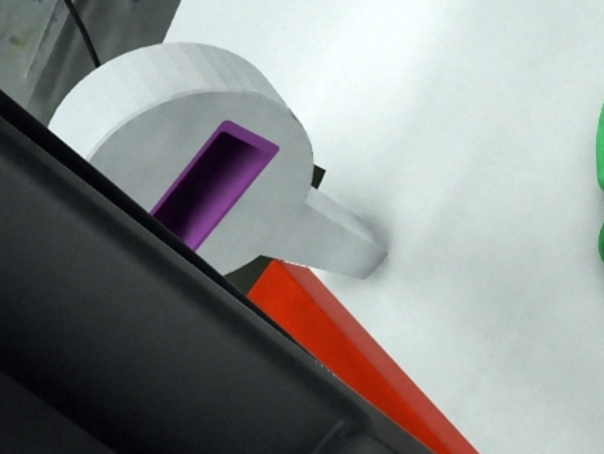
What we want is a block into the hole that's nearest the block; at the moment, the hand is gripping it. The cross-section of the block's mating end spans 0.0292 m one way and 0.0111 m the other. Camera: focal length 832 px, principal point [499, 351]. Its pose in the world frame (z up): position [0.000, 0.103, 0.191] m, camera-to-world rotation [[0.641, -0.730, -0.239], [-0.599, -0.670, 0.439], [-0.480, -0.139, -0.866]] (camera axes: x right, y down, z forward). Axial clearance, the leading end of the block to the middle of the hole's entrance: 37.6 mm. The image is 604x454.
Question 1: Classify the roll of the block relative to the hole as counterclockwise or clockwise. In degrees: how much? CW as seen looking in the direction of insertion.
1° counterclockwise

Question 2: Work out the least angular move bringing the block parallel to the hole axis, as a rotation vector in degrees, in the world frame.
[-5, 0, -5]

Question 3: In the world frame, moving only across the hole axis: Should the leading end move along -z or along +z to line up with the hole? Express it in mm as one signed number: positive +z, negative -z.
-6

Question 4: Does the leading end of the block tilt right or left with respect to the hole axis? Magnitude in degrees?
7° left

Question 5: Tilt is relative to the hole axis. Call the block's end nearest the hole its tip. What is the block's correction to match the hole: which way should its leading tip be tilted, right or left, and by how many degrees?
Right, 7 degrees

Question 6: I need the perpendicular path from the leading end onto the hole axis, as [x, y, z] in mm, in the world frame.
[2.6, -0.1, -5.7]
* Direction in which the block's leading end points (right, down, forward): [-0.66, -0.66, 0.36]
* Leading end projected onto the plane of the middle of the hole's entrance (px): [174, 198]
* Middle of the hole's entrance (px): [202, 197]

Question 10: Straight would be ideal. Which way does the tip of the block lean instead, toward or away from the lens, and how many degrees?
Toward the lens, 2°

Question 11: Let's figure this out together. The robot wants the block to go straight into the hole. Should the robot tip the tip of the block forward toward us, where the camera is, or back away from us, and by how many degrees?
Back away from us, 2 degrees.

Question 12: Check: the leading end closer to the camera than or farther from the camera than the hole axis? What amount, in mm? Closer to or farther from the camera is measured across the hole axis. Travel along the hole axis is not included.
4 mm closer

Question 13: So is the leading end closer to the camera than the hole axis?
Yes
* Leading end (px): [249, 318]

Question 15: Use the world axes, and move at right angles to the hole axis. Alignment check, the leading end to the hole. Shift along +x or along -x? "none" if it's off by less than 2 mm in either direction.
+x
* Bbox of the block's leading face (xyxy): [188, 256, 308, 374]
